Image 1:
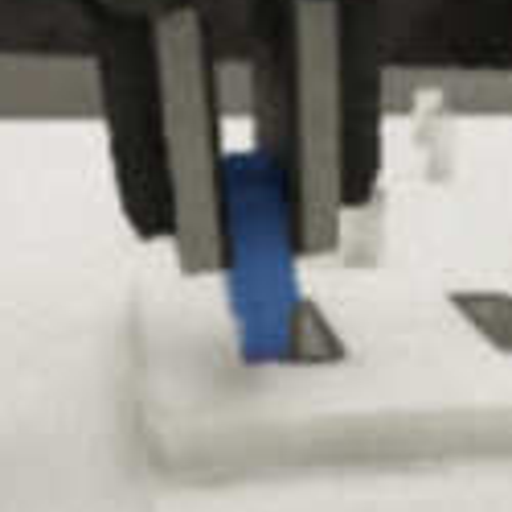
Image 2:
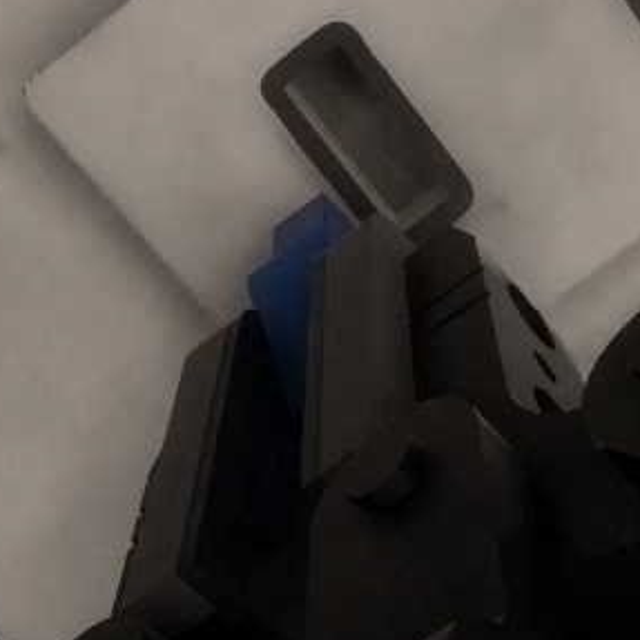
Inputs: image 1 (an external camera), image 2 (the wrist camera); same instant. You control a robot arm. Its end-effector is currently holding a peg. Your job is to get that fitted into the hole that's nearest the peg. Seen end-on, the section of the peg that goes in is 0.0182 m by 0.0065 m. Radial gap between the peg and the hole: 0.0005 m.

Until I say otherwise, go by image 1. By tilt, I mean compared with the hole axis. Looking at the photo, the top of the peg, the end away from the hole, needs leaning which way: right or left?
right
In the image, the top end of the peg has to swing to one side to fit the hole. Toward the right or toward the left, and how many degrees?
Toward the right, 4°
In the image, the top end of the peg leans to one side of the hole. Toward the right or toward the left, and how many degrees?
Toward the left, 4°
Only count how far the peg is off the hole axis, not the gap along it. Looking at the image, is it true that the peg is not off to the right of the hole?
Yes
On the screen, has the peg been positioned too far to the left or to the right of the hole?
It has been positioned too far to the left.
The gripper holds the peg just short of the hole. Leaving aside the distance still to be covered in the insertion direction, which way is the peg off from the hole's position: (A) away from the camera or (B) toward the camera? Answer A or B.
B
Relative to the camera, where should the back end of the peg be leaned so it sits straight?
Away from the camera
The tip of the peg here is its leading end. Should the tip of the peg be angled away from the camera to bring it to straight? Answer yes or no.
no
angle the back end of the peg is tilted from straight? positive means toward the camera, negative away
+15°
